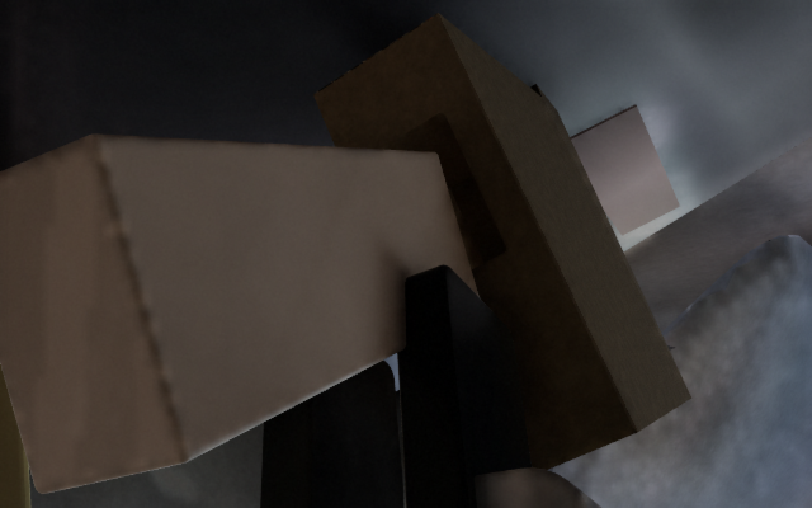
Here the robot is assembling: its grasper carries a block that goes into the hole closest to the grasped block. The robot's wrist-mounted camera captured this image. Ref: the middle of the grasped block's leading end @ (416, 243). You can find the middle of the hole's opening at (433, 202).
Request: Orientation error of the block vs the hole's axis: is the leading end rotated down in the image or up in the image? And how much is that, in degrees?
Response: 7.9° up
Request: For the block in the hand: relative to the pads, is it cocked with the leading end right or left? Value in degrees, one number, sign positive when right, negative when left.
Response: -0.7
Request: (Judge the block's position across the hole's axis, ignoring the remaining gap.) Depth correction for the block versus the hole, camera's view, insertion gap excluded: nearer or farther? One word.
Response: farther
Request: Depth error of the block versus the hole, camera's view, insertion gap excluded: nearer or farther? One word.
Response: nearer
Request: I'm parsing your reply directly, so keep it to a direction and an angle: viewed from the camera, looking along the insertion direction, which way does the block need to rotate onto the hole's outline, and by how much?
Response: counterclockwise 11.5°
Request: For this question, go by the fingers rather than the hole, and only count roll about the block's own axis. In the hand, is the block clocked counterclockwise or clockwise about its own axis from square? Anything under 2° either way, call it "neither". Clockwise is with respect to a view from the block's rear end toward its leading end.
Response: Clockwise
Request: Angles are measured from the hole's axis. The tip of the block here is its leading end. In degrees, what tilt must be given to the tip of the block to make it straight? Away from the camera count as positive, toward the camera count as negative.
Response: -5.6°
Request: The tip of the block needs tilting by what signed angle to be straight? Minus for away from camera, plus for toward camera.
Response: +5.6°
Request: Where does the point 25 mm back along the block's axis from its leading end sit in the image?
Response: (347, 258)
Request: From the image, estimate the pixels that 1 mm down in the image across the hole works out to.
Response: 6.3
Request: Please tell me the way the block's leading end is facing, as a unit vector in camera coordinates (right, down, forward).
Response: [0.36, -0.09, 0.93]
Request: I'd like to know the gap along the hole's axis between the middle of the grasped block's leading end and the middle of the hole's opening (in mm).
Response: 6.5
